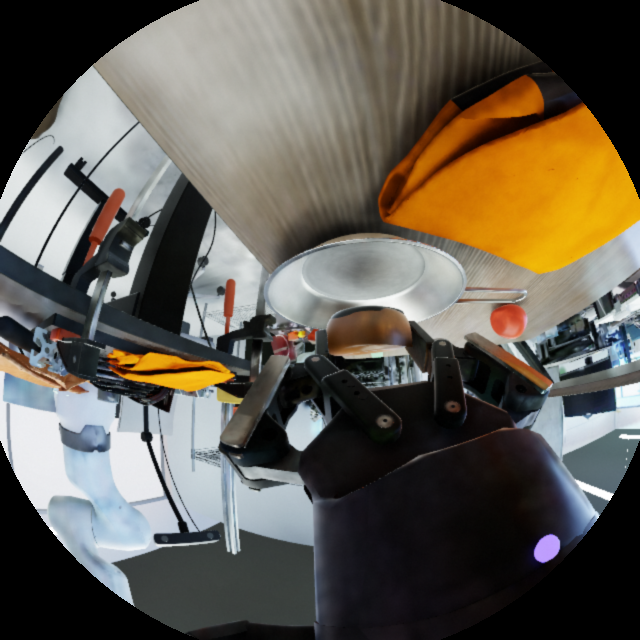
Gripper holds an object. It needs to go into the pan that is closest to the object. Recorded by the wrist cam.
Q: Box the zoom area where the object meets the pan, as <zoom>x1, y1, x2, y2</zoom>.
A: <zoom>180, 100, 560, 480</zoom>
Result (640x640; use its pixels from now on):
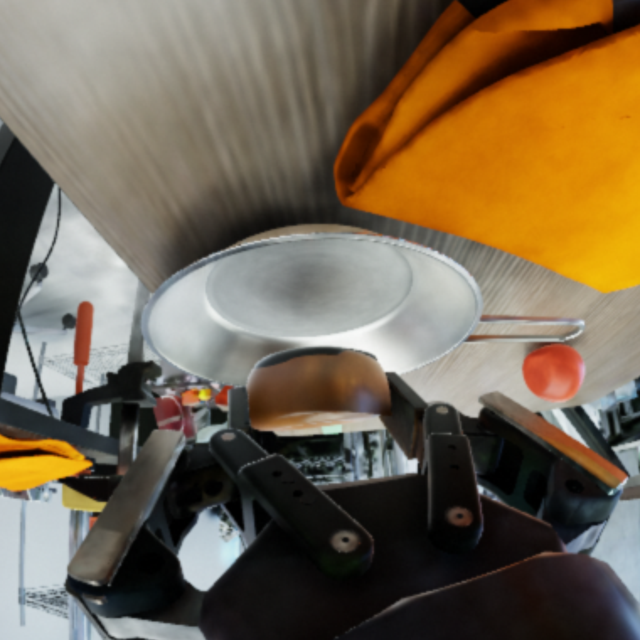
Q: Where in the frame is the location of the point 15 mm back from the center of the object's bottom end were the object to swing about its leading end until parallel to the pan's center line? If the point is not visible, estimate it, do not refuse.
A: x=317, y=391
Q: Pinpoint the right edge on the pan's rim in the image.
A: x=466, y=330
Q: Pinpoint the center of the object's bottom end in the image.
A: x=314, y=357
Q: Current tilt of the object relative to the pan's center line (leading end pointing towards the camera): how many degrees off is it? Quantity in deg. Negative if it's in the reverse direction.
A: 8
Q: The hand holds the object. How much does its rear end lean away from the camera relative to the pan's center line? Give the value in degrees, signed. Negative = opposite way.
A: 8
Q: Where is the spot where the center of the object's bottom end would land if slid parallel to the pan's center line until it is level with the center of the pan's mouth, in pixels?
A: x=314, y=350
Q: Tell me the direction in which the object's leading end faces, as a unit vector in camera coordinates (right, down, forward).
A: [-0.05, -0.98, 0.21]
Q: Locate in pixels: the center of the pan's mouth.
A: x=314, y=341
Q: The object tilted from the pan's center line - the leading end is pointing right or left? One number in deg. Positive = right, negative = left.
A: -1
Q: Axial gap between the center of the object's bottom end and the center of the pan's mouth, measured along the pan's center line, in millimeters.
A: 3 mm
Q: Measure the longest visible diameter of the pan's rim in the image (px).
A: 324
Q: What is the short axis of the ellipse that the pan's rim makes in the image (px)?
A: 146
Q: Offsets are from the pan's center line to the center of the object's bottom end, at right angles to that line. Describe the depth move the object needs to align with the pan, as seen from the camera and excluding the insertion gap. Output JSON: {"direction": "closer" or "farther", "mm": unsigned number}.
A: {"direction": "closer", "mm": 10}
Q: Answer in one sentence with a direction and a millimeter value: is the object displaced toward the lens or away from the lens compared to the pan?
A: It is displaced 10 mm away from the lens.
